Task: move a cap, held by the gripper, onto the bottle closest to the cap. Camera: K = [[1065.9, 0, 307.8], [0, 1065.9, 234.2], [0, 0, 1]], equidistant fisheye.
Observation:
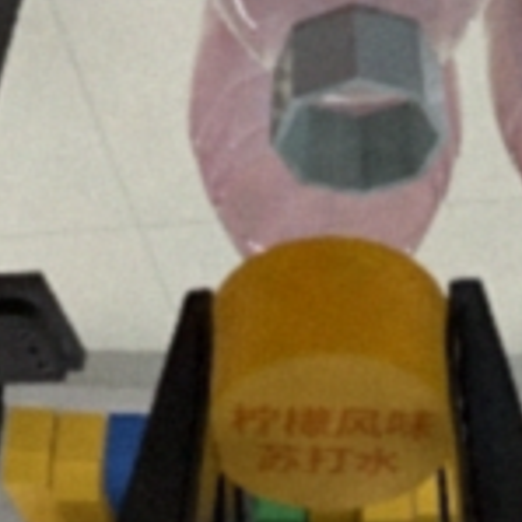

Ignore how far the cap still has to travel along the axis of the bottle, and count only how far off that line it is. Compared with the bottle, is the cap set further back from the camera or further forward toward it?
Further back

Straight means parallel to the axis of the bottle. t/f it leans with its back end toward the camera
true

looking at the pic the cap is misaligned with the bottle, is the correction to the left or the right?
to the right

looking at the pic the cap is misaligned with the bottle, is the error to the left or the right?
to the left

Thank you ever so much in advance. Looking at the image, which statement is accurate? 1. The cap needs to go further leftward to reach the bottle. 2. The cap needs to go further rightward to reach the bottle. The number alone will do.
2
